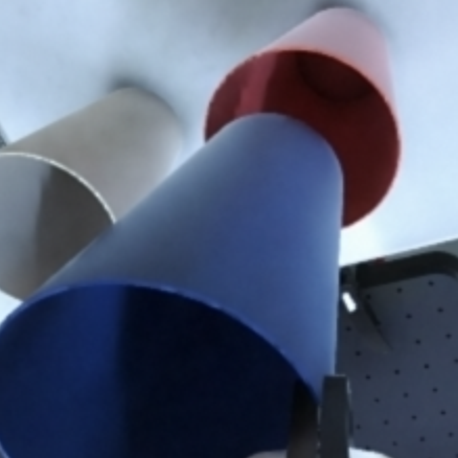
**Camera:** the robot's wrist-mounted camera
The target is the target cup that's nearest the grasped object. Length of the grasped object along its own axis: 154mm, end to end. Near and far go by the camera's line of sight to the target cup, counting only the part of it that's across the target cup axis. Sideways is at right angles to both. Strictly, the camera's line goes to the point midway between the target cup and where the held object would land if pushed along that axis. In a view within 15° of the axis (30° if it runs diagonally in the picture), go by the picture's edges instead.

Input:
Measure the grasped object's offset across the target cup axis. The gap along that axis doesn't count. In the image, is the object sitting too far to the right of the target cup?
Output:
No
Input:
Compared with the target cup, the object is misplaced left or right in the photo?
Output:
Left
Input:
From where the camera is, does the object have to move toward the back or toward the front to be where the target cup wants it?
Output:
front
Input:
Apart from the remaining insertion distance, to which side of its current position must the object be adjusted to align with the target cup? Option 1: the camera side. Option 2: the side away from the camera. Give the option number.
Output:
1
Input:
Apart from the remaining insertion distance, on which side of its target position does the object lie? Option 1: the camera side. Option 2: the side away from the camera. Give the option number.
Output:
2
